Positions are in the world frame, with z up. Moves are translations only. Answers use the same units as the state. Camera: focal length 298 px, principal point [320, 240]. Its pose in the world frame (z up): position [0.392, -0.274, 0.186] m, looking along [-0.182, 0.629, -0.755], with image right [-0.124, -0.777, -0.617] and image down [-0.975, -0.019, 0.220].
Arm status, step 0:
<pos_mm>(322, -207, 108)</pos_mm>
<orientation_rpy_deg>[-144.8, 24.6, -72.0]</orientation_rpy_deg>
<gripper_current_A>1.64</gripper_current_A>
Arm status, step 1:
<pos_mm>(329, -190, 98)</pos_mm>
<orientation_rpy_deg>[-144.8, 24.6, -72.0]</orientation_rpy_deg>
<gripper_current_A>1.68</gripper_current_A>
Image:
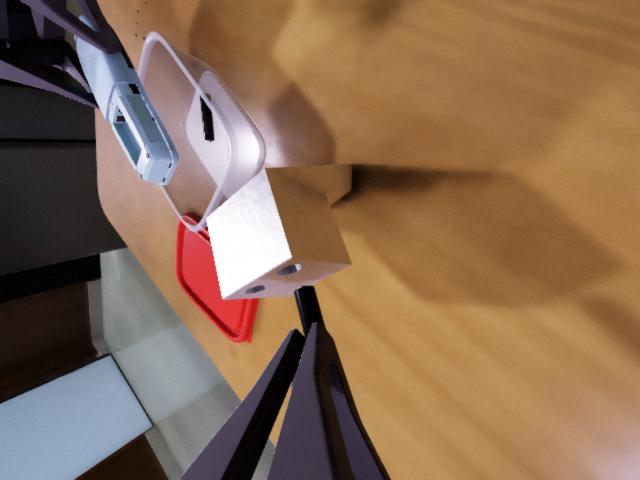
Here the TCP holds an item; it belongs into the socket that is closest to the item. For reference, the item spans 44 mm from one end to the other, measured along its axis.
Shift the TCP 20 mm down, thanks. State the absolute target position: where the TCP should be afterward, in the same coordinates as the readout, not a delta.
(329, -190, 78)
